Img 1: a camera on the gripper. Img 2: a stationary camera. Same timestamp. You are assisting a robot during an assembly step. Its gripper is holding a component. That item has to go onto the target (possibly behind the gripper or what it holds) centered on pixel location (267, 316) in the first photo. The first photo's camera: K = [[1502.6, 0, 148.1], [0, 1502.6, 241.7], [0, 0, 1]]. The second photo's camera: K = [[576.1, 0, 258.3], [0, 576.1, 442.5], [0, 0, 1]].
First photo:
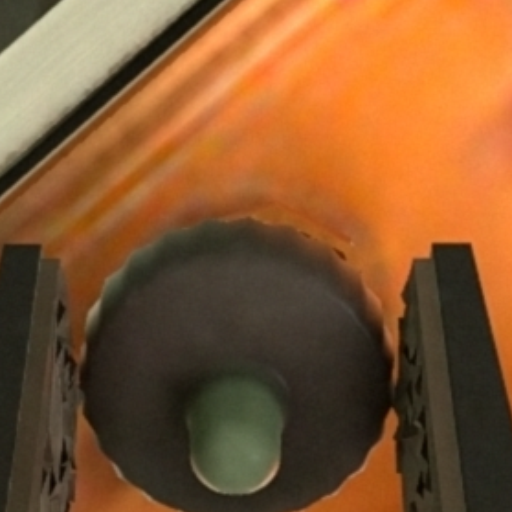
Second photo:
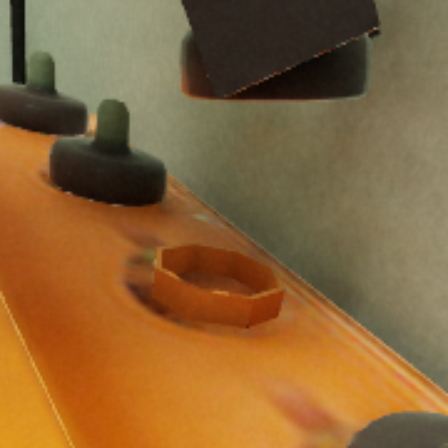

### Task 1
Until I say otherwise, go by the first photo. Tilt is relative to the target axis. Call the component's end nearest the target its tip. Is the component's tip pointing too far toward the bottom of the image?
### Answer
No

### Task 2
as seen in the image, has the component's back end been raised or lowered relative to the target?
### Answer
it's been lowered.

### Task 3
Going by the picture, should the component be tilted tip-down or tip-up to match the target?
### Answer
tip-down

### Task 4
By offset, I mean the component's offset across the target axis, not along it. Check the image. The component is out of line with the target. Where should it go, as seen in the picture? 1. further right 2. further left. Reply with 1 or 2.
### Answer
1

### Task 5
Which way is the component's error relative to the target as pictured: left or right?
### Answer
Left

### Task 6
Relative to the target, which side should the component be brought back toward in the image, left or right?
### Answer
Right

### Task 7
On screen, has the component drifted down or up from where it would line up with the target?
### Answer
Up
